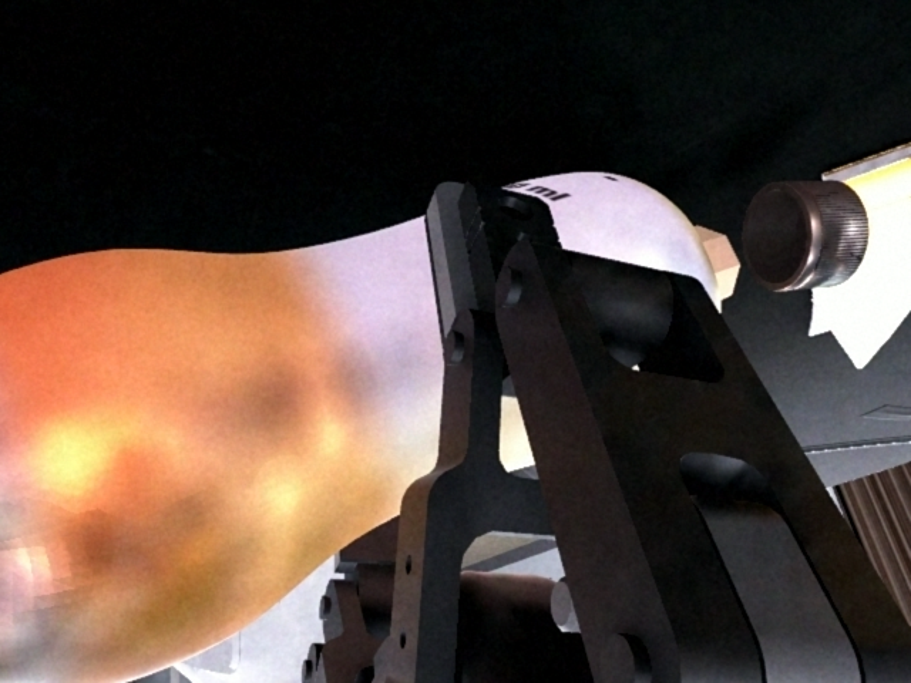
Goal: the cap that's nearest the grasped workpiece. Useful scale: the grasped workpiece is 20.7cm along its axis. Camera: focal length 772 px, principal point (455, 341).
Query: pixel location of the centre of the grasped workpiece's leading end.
(702, 266)
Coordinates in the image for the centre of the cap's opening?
(775, 236)
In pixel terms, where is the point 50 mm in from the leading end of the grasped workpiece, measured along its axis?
(598, 299)
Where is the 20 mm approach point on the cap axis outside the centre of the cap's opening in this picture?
(712, 239)
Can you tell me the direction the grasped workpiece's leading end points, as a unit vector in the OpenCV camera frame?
[0.75, -0.23, 0.62]
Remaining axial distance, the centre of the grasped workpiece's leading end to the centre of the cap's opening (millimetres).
11.2 mm
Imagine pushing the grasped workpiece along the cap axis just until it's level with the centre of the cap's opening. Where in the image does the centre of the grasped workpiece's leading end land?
(734, 264)
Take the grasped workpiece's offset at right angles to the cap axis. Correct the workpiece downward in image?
No
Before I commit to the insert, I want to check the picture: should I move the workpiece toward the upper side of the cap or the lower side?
Move it toward the upper side in the picture.
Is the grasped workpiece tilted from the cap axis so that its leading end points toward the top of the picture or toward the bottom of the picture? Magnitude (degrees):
up, 8°
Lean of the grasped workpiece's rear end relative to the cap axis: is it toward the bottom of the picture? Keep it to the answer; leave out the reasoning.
yes
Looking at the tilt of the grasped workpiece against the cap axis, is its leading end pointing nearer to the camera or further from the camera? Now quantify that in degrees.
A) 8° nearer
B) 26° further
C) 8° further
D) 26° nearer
B
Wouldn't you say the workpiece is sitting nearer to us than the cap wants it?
No
